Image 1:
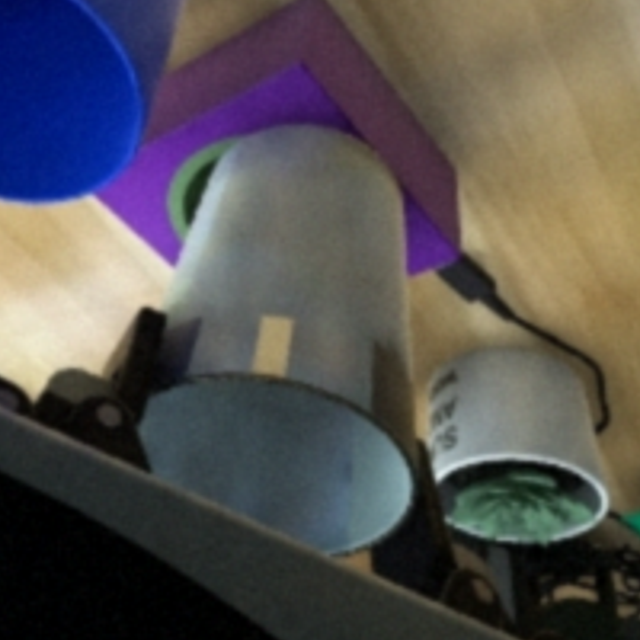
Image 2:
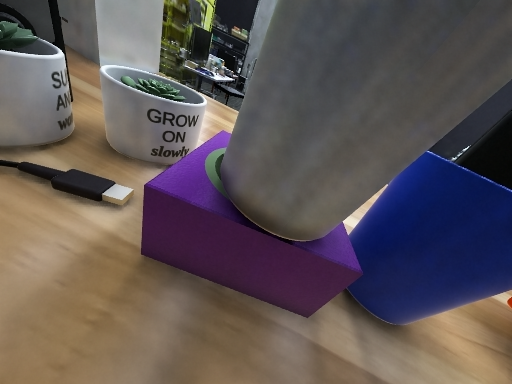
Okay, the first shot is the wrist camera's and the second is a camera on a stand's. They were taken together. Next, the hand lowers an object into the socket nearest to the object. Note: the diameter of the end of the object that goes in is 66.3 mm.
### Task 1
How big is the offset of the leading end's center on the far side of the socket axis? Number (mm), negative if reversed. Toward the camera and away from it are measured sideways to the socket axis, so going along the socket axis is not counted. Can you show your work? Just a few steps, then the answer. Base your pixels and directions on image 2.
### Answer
Image 2: leading end at (276, 191), socket at (268, 178)
Image 1: leading end at (305, 199), socket at (275, 220)
Let g be the gap along the axis, d the offset away from image 2's camera, and s the offset to the right in image 2
s ≈ 7.9 mm
In image 2 it looks -4.4 mm out along the axis: 0.9 g + 0.44 d - 0.02 s = -4.4
In image 1 it looks 8.4 mm across the axis (right is positive): -0.8 d - 0.6 s = 8.4
Solving: g = 3.3 mm, d = -16.4 mm
Final answer: -16.4
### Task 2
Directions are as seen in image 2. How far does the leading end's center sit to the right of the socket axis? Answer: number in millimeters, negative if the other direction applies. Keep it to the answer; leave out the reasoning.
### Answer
7.9
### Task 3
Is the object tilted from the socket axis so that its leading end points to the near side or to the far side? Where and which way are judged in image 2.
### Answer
far side
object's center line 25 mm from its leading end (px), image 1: (297, 251)
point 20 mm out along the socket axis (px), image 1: (267, 264)
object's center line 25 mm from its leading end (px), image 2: (302, 153)
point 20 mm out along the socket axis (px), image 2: (282, 150)
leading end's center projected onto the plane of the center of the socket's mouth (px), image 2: (274, 196)
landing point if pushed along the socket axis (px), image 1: (306, 192)
